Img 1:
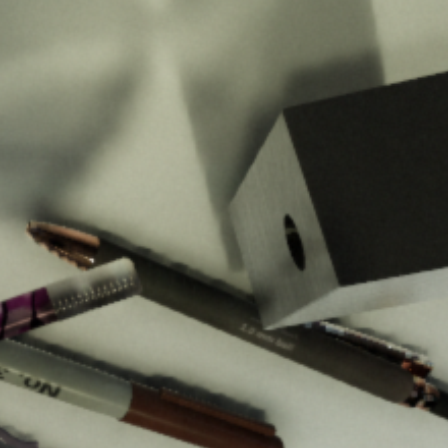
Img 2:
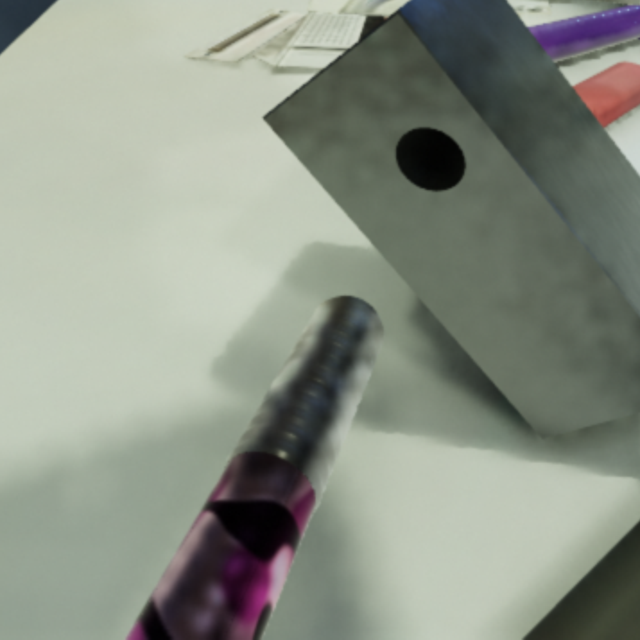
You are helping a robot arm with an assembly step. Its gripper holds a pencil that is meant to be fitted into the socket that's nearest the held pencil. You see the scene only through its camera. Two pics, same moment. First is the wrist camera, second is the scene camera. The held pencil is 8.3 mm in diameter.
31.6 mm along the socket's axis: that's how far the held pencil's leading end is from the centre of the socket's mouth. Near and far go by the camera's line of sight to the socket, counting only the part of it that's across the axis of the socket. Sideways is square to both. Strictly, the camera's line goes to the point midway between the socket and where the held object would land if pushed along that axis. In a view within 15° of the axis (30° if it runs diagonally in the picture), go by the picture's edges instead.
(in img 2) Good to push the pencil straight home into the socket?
No. Tilt the pencil's tail end 2° to the left and 8° away from the viewer, pivoting on its leading end. Move the pencil 1.7 mm to the left. Then push it straight in.
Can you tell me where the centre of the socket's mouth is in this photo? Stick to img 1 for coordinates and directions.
(294, 242)
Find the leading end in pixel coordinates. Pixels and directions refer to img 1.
(135, 274)
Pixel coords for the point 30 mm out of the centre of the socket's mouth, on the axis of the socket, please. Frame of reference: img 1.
(143, 272)
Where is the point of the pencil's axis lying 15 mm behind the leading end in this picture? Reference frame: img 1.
(67, 297)
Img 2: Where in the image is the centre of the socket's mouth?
(430, 160)
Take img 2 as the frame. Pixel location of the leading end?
(351, 322)
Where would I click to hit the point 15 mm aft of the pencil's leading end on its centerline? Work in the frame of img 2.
(289, 447)
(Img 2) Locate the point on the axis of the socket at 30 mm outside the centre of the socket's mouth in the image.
(347, 298)
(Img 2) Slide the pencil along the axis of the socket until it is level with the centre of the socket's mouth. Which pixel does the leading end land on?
(436, 169)
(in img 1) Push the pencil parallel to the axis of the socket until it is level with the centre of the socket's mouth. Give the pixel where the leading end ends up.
(292, 243)
